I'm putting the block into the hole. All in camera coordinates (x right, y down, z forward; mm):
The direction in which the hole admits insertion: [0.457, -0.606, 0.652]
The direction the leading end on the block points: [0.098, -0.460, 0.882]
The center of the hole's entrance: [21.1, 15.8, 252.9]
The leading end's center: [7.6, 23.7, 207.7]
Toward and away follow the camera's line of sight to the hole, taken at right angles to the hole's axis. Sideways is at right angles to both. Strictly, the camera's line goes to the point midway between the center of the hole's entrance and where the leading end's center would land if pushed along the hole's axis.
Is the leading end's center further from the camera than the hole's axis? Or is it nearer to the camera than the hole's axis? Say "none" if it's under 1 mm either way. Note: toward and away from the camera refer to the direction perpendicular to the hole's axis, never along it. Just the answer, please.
Nearer
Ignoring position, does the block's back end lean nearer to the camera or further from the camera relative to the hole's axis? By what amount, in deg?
Nearer, 22 degrees
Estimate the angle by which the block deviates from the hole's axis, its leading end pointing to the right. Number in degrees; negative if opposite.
-14
